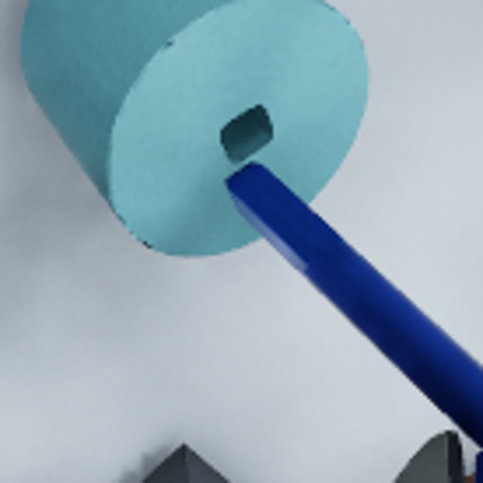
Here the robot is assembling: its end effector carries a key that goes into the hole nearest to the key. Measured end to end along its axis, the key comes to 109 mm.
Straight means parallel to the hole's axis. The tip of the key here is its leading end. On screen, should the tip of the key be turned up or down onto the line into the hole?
up
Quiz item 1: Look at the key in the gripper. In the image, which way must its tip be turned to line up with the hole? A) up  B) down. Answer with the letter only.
A
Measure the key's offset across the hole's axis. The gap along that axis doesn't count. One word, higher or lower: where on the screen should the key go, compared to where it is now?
higher
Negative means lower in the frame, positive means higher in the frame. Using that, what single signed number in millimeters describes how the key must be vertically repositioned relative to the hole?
+7 mm
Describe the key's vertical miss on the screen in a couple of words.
Too far down
